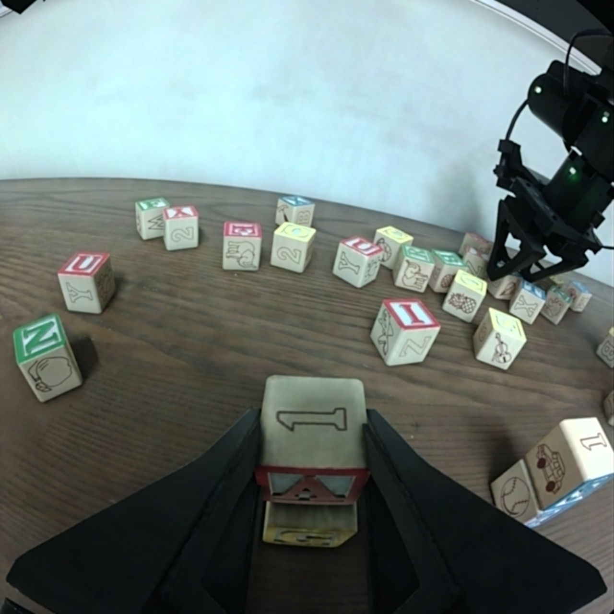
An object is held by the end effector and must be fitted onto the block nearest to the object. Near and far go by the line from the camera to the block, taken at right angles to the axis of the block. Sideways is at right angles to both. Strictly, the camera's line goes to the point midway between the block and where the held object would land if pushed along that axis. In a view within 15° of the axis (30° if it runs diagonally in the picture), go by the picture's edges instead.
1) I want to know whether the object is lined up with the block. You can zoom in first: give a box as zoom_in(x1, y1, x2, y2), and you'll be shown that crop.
zoom_in(250, 340, 430, 520)
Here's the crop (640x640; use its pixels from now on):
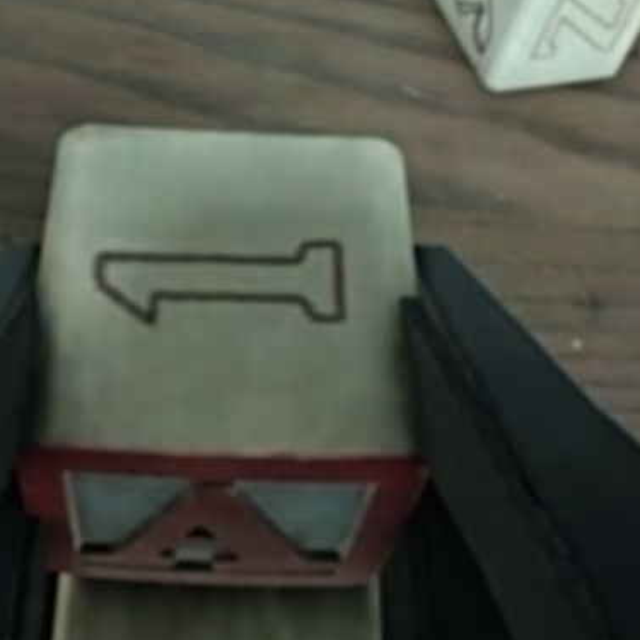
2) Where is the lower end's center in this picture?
(212, 441)
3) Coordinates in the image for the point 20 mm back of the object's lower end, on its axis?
(223, 343)
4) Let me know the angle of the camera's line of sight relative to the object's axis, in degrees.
24.8
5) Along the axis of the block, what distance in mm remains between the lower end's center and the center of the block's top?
4.1 mm
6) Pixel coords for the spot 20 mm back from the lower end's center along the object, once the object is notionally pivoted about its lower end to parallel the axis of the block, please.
(254, 342)
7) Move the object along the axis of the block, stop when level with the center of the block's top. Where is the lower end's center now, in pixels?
(205, 458)
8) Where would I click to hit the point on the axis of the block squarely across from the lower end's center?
(241, 514)
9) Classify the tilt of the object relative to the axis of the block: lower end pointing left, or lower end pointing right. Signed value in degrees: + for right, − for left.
+6.7
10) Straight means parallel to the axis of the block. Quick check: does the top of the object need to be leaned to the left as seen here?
No.
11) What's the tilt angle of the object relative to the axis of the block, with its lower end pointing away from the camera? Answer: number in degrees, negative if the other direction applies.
+3.7
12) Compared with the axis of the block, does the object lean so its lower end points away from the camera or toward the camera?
away
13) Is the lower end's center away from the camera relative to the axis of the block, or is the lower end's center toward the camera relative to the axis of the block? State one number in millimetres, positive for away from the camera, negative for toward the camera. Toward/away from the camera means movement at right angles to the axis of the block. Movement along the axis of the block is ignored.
+6.0
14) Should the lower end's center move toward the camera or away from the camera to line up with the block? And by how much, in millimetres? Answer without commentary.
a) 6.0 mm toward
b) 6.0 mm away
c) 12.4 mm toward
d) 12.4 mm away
a
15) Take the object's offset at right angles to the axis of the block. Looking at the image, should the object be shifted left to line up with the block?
No
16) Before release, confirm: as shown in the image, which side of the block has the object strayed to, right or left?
Left
